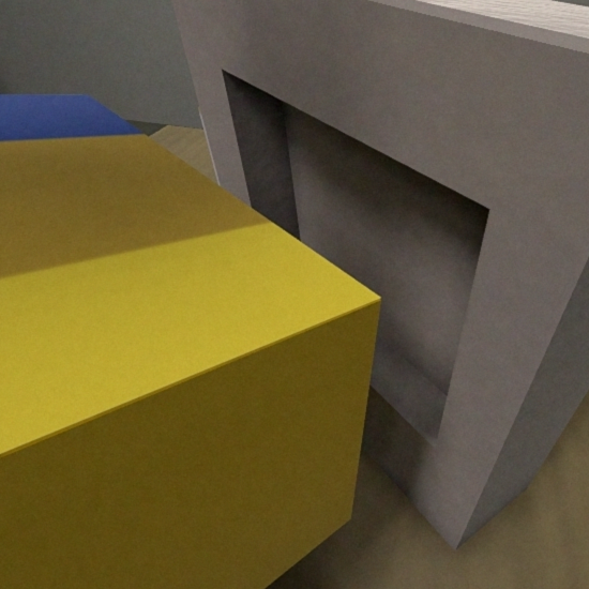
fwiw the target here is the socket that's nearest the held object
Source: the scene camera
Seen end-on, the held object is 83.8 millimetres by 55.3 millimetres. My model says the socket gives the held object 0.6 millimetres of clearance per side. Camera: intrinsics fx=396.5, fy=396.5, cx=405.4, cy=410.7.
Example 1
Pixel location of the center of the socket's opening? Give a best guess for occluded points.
(330, 262)

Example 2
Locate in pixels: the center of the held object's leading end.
(226, 317)

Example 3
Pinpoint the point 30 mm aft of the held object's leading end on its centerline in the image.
(55, 376)

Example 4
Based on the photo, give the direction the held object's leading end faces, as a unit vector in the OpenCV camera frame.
[0.68, -0.46, 0.58]

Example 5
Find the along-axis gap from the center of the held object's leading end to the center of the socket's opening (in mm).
27.5 mm

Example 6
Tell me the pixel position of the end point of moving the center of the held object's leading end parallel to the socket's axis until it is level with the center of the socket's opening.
(337, 278)

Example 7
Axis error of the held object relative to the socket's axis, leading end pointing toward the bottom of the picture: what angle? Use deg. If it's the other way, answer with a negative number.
1

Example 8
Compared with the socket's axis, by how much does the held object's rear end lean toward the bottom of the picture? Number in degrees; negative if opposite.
-1

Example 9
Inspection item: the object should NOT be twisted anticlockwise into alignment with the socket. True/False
False

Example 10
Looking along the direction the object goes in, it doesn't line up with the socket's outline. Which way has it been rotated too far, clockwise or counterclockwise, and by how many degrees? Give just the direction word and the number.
clockwise 2

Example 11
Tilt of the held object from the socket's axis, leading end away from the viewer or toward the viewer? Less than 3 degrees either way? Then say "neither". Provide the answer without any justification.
Away

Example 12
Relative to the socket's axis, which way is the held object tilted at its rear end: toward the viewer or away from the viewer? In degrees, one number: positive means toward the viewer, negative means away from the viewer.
9
